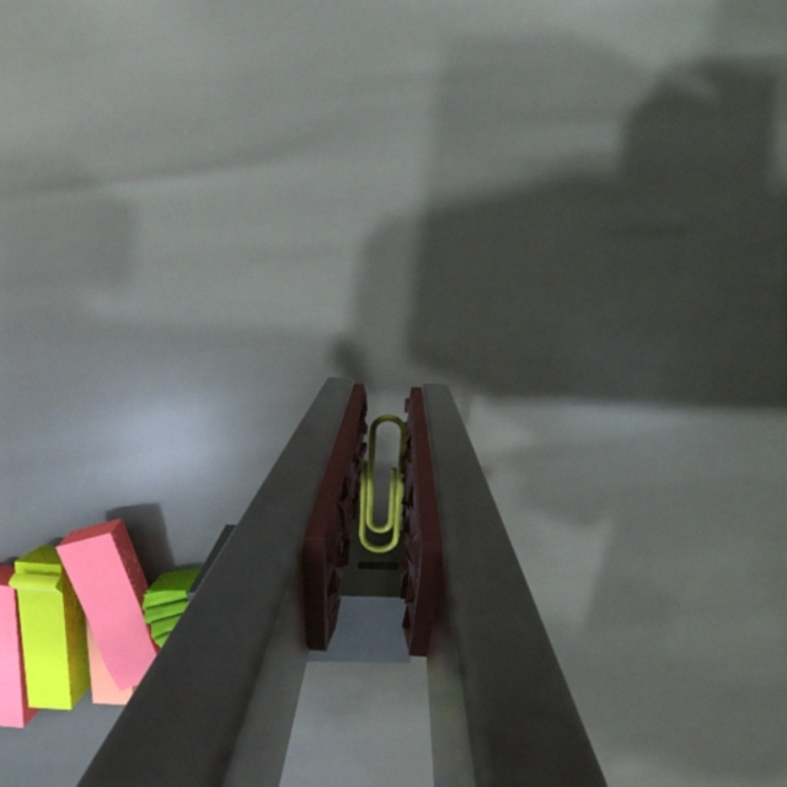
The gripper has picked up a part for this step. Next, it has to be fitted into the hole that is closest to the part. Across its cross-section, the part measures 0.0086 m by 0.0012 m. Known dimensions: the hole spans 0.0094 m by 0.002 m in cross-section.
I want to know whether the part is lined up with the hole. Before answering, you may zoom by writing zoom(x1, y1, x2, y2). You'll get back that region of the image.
zoom(290, 420, 450, 580)
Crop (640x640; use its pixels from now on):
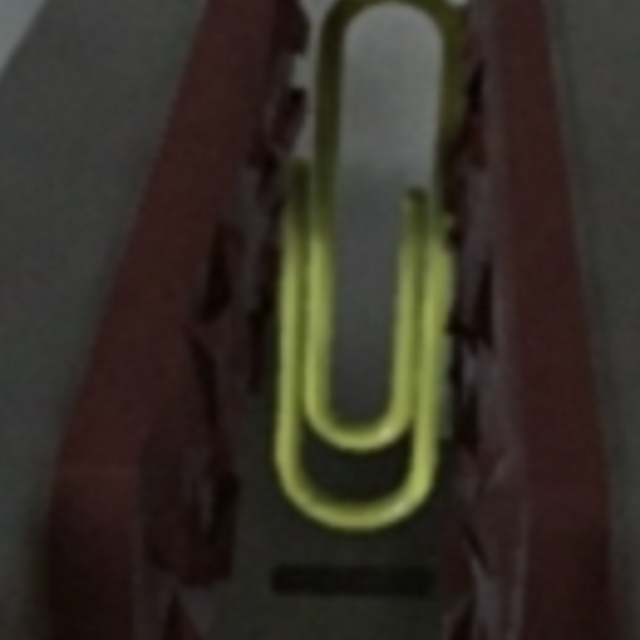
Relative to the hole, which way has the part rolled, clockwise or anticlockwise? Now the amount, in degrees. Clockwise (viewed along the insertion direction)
clockwise, 3.0 degrees
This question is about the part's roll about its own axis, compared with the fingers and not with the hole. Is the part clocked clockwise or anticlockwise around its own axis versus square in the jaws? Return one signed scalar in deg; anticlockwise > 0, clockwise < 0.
-0.6
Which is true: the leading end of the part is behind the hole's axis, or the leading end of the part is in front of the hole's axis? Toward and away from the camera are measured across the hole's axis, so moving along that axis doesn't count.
behind
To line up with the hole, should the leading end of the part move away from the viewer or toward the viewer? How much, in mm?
toward, 1.8 mm
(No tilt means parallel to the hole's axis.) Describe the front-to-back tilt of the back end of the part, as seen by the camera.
Leaning away from the camera
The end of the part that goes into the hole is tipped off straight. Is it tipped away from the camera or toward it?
toward
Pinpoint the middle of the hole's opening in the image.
(354, 581)
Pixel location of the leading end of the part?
(352, 524)
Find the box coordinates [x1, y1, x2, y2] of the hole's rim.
[268, 564, 439, 598]
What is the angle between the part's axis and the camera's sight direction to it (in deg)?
46.2 degrees
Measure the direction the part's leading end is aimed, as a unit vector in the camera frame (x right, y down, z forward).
[-0.06, 0.94, 0.34]
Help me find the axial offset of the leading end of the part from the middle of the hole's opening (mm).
2.1 mm
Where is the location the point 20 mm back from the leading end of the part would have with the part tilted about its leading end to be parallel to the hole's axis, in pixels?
(371, 228)
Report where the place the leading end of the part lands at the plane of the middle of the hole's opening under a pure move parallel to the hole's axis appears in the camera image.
(350, 553)
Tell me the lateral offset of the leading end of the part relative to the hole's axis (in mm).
1.9 mm
